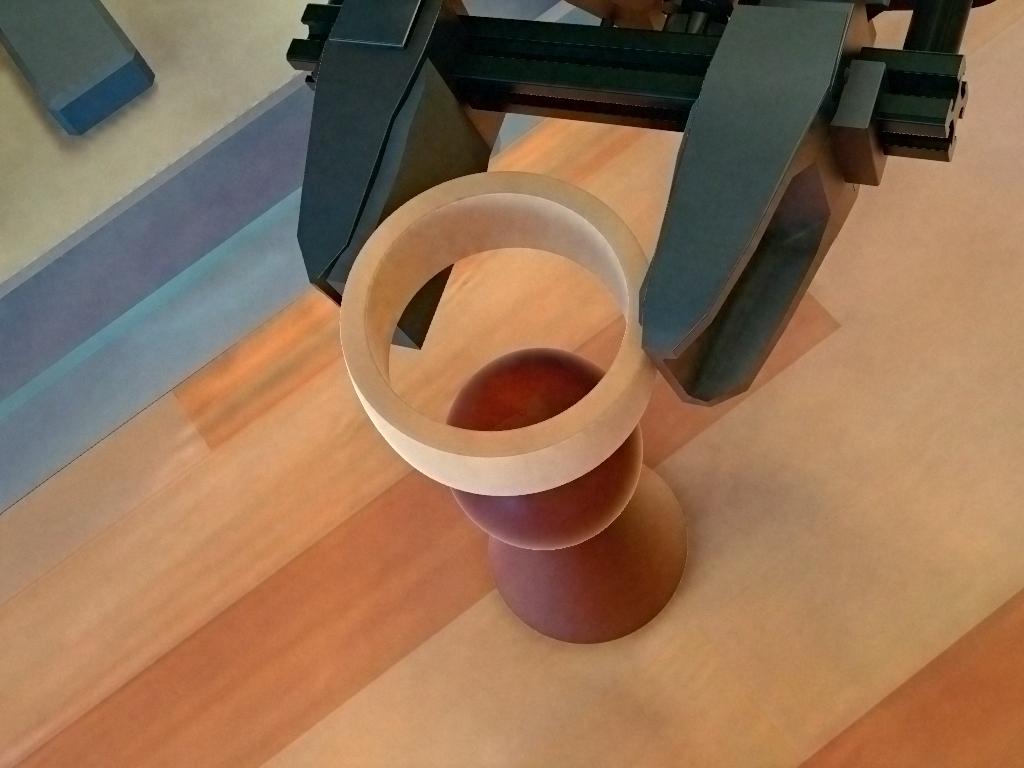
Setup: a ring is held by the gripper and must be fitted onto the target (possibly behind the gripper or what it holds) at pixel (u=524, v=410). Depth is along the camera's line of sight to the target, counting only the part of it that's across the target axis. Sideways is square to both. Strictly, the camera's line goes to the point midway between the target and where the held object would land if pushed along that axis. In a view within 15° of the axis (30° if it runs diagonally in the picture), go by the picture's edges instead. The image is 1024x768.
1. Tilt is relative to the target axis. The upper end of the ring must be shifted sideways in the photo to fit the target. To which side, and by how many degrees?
Left, 4°

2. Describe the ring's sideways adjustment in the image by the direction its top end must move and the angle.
Left, 4°

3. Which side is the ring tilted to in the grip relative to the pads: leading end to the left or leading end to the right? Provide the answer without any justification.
Left

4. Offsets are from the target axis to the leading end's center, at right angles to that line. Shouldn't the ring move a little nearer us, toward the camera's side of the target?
Yes

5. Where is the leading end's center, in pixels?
(509, 356)

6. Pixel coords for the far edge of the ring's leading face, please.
(455, 238)

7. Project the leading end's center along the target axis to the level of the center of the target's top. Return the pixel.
(521, 383)

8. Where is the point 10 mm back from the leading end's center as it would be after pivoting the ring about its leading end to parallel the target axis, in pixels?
(495, 326)

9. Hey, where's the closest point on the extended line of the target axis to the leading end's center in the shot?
(512, 384)

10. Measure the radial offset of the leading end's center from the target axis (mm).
4.3
